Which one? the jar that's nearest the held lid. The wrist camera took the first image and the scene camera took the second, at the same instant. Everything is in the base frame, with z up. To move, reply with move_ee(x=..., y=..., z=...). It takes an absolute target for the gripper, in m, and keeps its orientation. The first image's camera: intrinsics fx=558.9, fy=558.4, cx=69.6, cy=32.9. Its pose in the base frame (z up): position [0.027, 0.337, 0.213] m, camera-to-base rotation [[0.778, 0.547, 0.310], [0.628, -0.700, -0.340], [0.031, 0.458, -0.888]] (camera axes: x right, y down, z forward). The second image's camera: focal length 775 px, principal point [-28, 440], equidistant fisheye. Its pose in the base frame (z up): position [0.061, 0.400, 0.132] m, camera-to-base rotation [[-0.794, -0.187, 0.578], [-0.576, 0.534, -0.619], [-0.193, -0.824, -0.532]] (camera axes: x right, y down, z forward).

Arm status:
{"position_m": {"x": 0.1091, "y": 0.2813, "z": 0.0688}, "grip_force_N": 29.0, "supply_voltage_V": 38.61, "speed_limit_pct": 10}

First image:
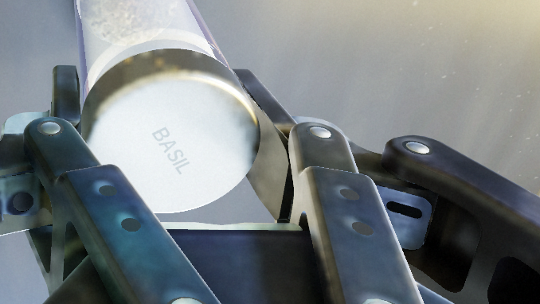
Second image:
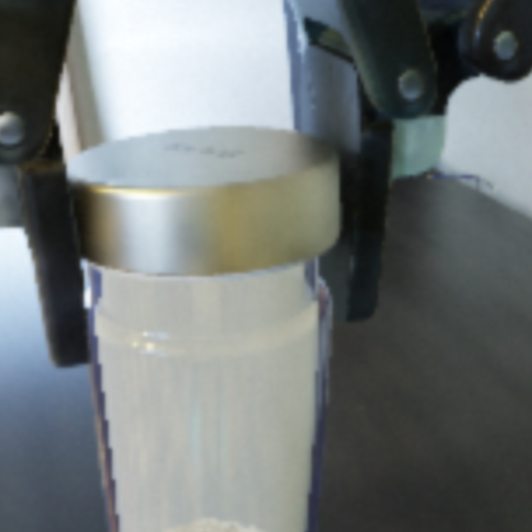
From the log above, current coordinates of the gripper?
{"x": 0.1091, "y": 0.2813, "z": 0.0688}
